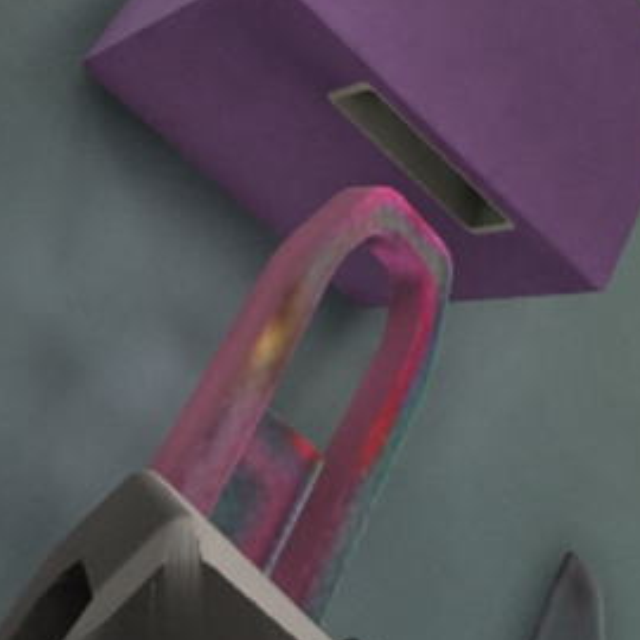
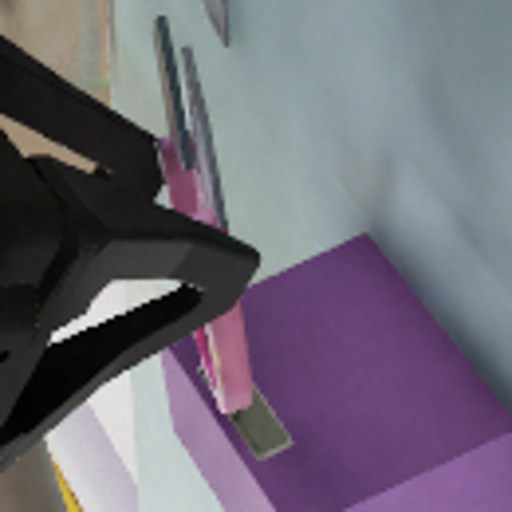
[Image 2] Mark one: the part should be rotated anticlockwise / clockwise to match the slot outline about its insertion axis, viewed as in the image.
anticlockwise

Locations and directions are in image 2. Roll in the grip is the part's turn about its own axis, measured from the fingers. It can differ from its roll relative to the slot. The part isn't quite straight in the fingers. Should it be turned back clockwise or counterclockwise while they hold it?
It should be turned back counterclockwise, 15 degrees.

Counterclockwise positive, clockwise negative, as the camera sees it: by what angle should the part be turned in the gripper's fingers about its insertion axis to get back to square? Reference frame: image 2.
15°

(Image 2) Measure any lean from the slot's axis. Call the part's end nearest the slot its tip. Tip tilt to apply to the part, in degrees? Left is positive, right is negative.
+2°

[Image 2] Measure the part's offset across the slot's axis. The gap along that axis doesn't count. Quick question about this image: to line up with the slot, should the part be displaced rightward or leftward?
It should be displaced rightward.

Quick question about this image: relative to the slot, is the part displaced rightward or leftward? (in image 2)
It's displaced leftward.

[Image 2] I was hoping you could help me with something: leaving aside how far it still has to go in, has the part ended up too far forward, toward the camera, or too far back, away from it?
forward

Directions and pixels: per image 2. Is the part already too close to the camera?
Yes

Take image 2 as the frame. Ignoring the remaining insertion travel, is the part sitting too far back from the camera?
No.
